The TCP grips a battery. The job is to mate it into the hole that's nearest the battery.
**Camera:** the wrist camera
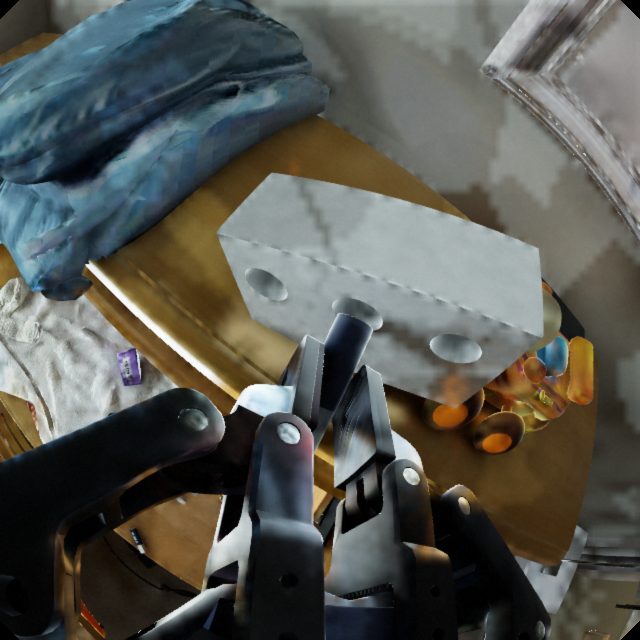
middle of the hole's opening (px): x=356, y=315
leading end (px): x=355, y=321
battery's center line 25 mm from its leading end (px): x=326, y=384
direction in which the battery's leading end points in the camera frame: [0.43, -0.89, 0.15]
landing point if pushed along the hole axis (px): x=359, y=313
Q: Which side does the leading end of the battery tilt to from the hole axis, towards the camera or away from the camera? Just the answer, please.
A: towards
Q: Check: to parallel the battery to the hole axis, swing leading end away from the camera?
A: yes
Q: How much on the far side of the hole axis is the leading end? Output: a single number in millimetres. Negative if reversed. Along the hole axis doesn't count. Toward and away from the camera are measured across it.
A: -2.3
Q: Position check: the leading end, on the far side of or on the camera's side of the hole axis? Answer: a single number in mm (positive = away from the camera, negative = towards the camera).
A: -2.3
